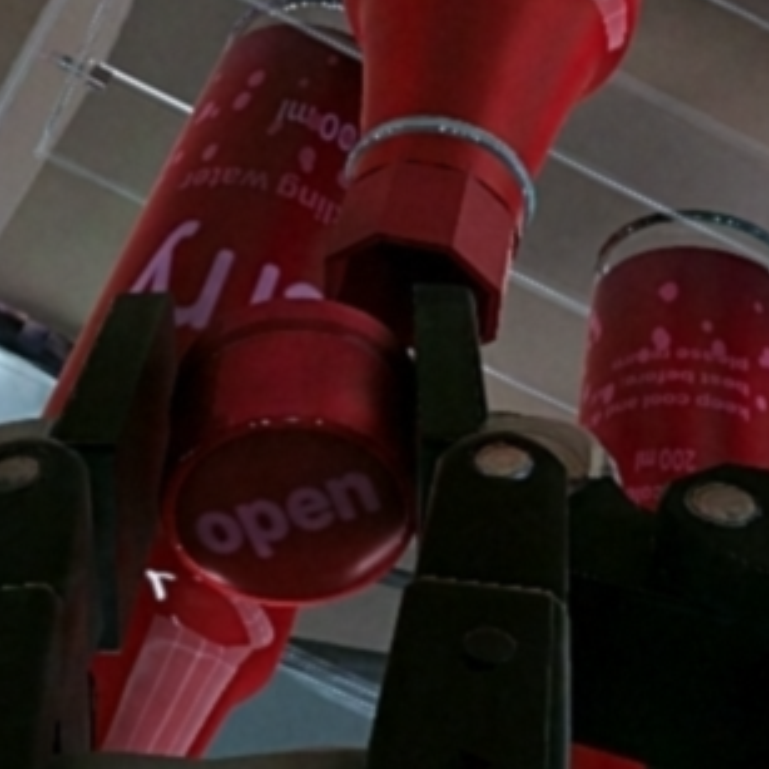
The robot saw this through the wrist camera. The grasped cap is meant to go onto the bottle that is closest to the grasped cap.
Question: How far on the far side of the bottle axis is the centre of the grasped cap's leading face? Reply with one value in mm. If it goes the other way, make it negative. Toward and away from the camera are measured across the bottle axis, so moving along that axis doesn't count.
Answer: 3
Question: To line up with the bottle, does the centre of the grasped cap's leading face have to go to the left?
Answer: No
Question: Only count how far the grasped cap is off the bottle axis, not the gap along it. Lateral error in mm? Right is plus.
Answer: -10 mm
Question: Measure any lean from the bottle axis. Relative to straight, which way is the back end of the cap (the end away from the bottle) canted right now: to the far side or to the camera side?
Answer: Camera side
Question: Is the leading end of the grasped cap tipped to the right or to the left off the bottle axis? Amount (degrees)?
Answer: 10° left
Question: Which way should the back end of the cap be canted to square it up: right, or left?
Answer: It should be canted left.
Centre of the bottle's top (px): [410, 299]
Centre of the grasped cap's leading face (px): [298, 398]
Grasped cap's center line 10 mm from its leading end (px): [293, 463]
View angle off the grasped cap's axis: 42°
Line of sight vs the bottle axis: 52°
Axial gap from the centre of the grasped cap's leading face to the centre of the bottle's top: 16 mm
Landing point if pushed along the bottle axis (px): [331, 292]
